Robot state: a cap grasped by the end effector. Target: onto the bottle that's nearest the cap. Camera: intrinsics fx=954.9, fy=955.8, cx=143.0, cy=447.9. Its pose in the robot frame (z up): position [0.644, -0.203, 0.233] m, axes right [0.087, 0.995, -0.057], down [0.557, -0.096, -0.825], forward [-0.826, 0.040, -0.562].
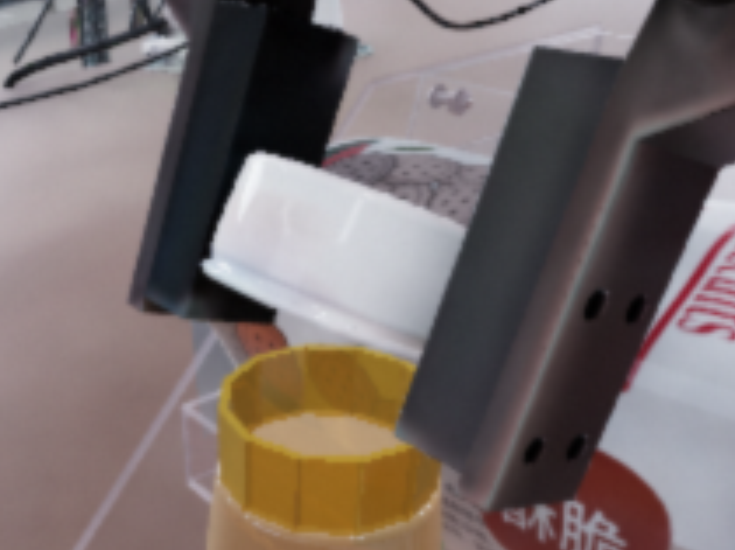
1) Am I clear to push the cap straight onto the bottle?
Not yet. Swing the cap's top 20° to the left and 23° nearer to the camera, pivoting on its bottom. Then push it straight on.

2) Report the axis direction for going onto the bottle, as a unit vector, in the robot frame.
[0.00, 0.00, -1.00]

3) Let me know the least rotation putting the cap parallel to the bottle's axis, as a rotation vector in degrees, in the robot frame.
[26, 15, 0]
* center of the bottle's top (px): (330, 397)
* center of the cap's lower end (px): (330, 320)
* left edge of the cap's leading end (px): (201, 267)
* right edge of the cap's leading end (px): (463, 374)
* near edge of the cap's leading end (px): (351, 340)
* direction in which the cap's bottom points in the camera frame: [-0.36, 0.90, 0.26]
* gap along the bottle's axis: 12.3 mm
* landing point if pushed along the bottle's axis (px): (326, 395)
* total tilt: 30°
